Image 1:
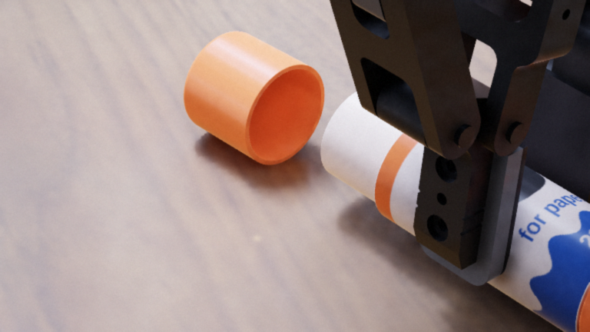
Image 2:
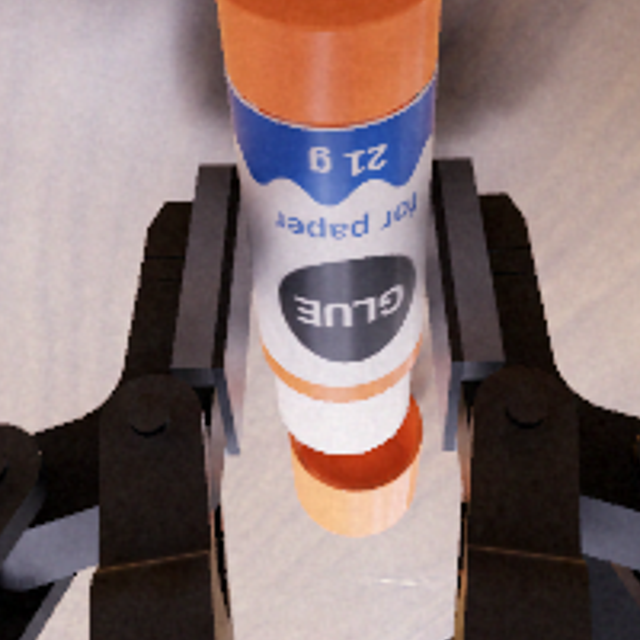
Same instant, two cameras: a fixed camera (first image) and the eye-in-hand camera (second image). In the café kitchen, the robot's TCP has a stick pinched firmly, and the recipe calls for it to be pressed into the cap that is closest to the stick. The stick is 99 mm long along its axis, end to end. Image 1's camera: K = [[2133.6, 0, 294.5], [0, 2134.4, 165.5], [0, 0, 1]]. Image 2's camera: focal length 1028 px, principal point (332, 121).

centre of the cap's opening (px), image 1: (285, 115)
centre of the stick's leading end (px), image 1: (355, 130)
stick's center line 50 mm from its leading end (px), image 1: (506, 223)
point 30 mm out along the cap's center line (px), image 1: (369, 162)
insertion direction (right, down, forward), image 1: [-0.69, -0.40, 0.60]
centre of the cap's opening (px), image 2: (355, 426)
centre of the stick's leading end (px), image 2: (343, 394)
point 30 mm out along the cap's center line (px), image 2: (356, 351)
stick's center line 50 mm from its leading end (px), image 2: (337, 220)
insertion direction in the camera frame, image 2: [0.01, 0.68, 0.73]
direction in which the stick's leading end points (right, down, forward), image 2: [0.03, 0.72, 0.69]
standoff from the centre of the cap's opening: 22.4 mm
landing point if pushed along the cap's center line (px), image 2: (344, 447)
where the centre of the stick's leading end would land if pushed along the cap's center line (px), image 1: (293, 96)

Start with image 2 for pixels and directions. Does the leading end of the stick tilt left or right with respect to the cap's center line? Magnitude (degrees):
right, 1°

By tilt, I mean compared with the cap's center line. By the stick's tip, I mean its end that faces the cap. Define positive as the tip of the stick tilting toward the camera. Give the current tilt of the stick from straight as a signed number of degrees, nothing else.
3

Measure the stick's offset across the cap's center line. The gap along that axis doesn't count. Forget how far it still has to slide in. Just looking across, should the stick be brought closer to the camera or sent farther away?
farther away

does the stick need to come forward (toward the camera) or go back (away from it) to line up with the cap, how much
back, 4.6 mm

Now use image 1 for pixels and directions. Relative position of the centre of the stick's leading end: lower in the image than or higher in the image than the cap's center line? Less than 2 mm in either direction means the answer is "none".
higher

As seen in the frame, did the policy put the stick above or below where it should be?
Above
